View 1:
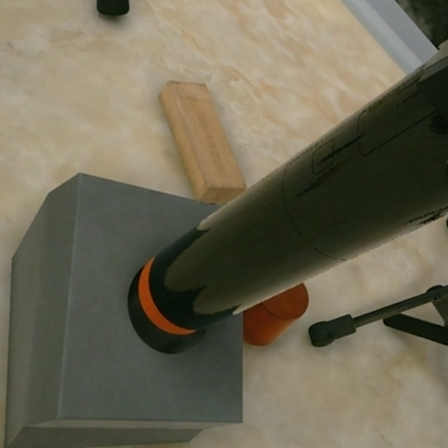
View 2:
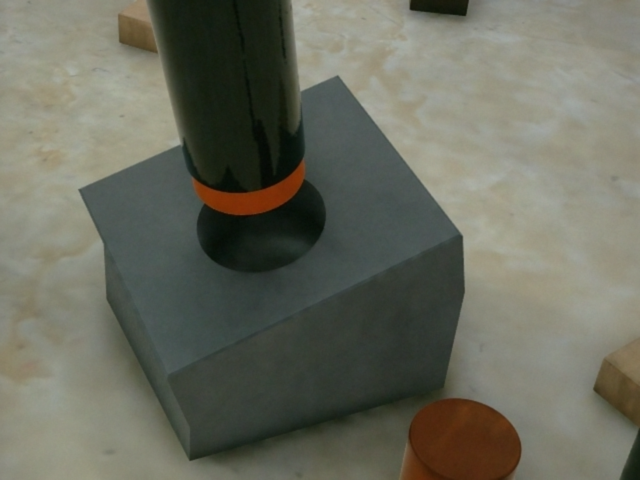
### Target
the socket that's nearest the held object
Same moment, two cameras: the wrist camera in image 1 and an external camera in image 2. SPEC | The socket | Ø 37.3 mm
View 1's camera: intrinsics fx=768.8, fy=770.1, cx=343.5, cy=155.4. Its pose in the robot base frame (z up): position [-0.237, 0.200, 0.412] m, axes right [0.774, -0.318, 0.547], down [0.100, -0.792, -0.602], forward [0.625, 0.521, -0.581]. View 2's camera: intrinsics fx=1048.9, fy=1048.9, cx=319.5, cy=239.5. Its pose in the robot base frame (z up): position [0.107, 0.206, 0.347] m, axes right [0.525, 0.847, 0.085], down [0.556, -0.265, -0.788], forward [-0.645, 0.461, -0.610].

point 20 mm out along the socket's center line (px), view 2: (248,172)
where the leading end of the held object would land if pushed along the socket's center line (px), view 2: (257,204)
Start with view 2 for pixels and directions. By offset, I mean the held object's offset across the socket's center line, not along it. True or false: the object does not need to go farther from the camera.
True
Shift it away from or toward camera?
Toward
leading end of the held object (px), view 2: (249,177)
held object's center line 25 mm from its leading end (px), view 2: (237,107)
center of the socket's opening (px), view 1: (171,304)
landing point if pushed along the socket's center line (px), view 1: (158,299)
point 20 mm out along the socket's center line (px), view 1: (200,294)
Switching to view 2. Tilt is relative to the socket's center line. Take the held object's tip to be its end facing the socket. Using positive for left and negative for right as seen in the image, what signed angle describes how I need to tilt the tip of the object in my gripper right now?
-4.3°
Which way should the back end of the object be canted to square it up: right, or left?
It should be canted left.
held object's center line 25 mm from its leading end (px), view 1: (211,272)
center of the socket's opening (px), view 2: (260,219)
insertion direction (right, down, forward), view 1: [-0.69, 0.32, 0.65]
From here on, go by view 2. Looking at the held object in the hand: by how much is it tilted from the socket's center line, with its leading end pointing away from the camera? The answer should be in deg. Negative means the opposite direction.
-4.1
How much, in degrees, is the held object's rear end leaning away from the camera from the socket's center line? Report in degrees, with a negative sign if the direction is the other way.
4.1
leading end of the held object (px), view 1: (175,293)
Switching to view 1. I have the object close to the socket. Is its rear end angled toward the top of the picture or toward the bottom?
Top
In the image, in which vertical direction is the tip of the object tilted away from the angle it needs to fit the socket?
Down
